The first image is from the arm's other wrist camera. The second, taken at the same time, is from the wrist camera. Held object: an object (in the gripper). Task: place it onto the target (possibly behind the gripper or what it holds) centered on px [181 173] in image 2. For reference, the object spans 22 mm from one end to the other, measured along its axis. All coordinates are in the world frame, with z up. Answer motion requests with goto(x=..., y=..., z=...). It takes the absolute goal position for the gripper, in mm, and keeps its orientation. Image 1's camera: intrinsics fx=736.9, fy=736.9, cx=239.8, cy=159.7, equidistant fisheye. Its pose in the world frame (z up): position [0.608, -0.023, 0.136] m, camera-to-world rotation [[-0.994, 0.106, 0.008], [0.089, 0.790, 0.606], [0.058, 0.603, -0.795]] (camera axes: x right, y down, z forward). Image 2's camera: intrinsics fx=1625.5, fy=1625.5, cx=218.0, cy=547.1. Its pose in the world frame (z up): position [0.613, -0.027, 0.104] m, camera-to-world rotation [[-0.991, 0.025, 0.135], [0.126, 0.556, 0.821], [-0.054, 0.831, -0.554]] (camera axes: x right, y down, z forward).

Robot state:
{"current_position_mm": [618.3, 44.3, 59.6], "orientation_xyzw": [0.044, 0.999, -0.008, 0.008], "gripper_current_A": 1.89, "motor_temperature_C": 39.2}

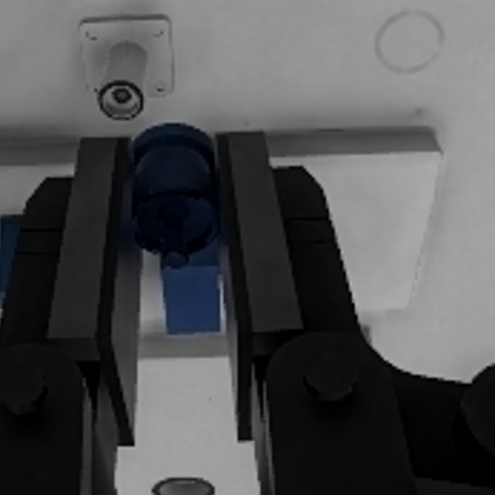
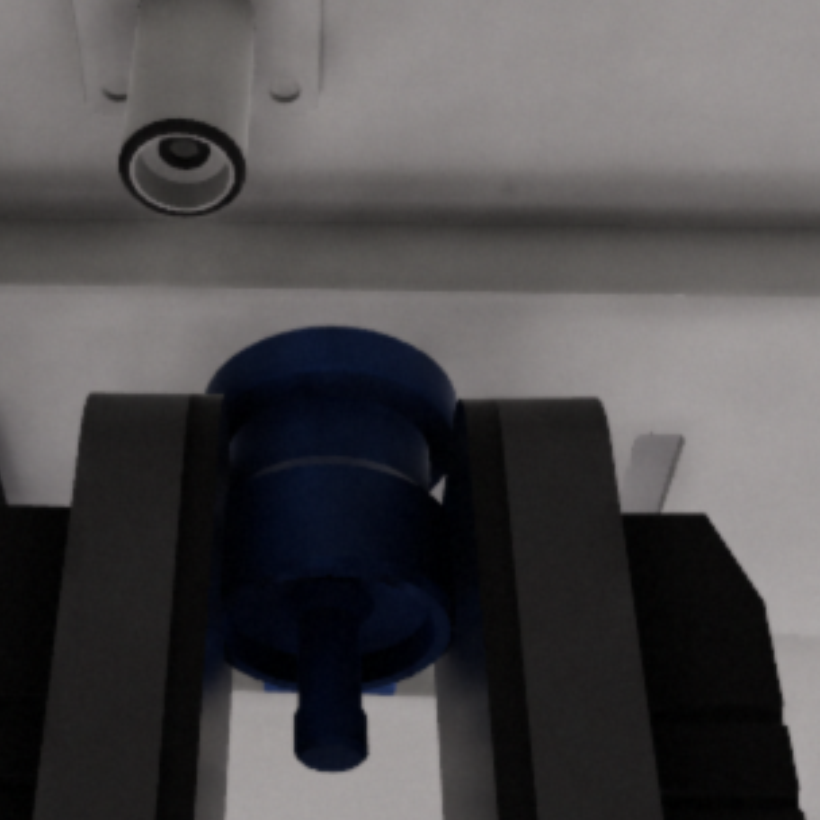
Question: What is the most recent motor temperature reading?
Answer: 39.2 C

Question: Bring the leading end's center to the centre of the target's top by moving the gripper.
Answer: goto(x=628.4, y=46.2, z=38.2)
